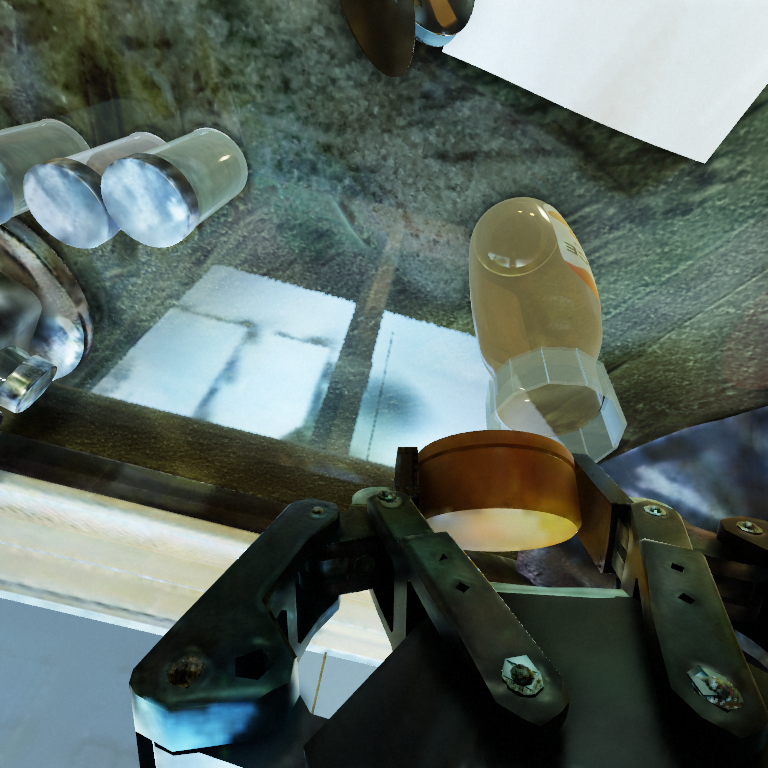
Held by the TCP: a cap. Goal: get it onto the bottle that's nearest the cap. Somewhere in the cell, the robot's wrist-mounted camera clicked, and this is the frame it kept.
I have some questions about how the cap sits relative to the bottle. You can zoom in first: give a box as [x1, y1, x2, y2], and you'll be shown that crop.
[270, 240, 710, 680]
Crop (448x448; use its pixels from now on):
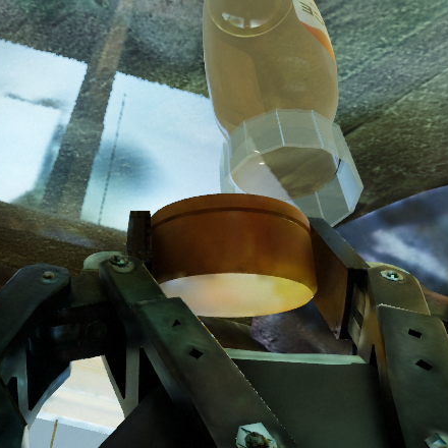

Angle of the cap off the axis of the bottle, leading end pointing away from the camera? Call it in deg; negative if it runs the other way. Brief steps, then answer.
Leading end at (224, 228)
20 mm back along its center line: (228, 286)
If it were straight, that would be at (227, 277)
The difference has a component of 11.6 px away from the camera
At about 1.95 px/mm, that's 11.6 / 1.95 = 5.9 mm
Its back end leans asin(5.9 / 20) = 17° that way, so its leading end points towards the camera
So: -17

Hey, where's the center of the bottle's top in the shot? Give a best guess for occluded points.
(289, 195)

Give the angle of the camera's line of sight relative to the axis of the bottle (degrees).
46

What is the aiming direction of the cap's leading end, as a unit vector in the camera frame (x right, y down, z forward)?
[0.06, -0.83, 0.55]

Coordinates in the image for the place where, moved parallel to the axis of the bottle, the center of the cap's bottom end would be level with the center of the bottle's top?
(222, 196)

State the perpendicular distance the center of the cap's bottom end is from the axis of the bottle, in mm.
23.4
